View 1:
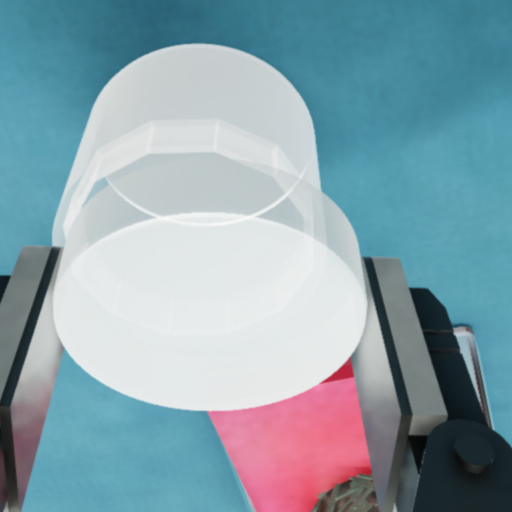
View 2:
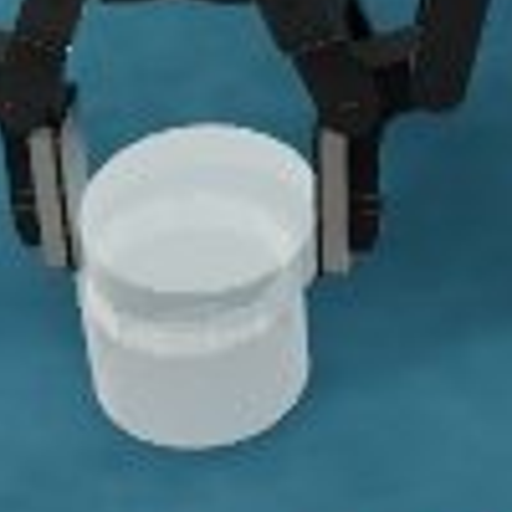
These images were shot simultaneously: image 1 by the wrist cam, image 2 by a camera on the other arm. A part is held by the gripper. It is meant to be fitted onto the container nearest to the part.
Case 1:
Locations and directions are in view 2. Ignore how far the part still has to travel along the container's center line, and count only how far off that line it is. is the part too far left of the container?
no
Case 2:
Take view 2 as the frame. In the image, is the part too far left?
No
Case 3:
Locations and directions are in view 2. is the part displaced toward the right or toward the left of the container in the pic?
toward the right
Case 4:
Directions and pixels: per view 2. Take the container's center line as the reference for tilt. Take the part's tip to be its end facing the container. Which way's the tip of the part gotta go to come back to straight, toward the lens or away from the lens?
Toward
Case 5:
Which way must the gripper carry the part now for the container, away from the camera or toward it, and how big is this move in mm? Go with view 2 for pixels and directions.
Away from the camera, 1 mm.
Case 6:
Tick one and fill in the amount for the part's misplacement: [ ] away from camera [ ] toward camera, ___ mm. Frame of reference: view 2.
Toward camera, 1 mm
